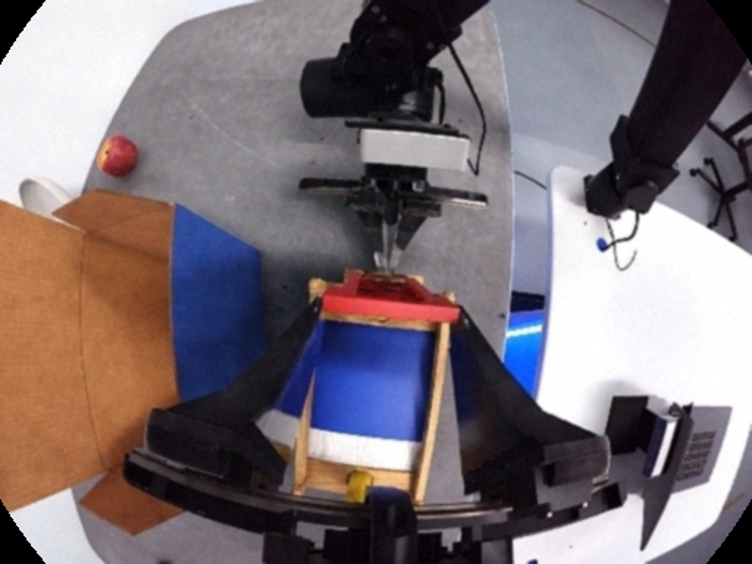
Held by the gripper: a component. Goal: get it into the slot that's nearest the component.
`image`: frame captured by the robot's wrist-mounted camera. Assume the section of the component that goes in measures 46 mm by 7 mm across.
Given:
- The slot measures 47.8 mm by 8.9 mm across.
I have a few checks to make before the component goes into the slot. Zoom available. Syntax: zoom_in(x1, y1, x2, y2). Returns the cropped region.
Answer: zoom_in(250, 150, 460, 360)
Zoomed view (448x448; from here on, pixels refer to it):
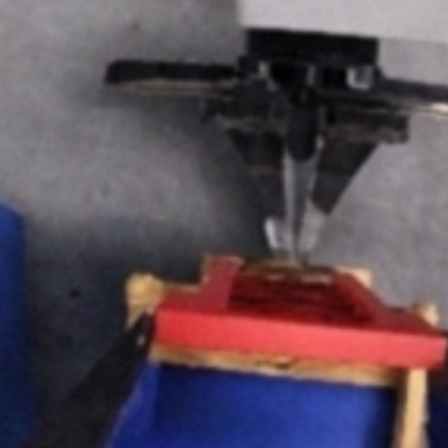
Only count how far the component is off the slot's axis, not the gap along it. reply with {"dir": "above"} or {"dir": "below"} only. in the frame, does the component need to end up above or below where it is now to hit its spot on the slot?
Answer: {"dir": "below"}
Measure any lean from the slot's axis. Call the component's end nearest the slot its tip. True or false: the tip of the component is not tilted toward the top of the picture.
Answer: False
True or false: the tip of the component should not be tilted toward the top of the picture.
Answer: True
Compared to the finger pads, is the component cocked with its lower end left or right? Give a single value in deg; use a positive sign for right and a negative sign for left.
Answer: -1
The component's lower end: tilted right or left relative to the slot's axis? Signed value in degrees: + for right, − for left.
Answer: -4
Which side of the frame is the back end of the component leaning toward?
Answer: Right
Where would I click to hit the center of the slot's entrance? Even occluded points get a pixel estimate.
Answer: [284, 281]
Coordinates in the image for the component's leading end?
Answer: [282, 273]
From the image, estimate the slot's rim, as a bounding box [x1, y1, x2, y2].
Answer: [215, 261, 353, 301]
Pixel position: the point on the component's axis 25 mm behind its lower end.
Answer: [285, 283]
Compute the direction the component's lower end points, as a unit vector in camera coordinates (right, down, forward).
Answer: [-0.02, -0.14, 0.99]
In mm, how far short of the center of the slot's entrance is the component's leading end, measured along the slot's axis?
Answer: Can't tell exactly from nearly end-on: about 0 to 20 mm. A side view would help.
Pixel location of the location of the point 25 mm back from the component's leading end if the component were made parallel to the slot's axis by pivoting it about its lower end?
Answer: [280, 261]
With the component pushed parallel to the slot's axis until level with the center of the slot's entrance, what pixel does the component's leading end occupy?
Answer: [283, 276]
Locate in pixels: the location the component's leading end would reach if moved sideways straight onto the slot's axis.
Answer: [283, 278]
